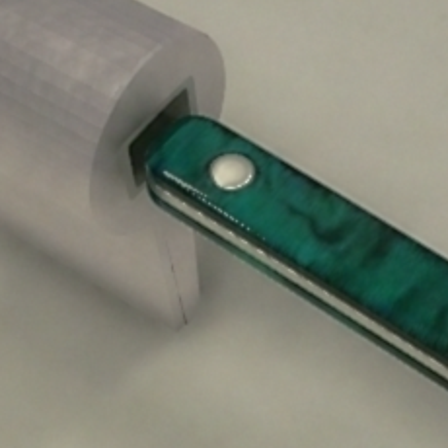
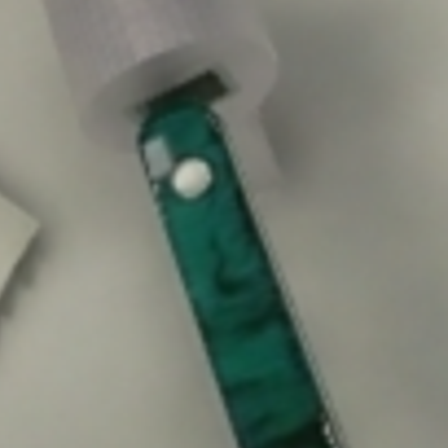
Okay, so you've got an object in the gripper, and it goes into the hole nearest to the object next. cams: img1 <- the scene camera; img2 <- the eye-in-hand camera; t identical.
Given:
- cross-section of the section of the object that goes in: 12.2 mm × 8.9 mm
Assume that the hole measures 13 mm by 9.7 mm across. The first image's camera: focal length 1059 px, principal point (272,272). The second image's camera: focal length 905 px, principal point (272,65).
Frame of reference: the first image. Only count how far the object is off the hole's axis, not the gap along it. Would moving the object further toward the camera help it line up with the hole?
No
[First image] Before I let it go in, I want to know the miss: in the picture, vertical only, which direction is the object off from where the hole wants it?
Down
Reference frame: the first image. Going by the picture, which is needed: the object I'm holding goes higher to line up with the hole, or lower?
higher
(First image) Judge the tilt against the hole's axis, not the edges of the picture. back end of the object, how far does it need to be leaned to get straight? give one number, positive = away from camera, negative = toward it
-3.7°
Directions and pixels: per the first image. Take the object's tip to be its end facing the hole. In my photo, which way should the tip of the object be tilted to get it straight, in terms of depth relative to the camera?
Away from the camera
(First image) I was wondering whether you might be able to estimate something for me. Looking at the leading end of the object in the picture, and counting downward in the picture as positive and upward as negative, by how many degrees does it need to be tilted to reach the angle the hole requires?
+3.6°
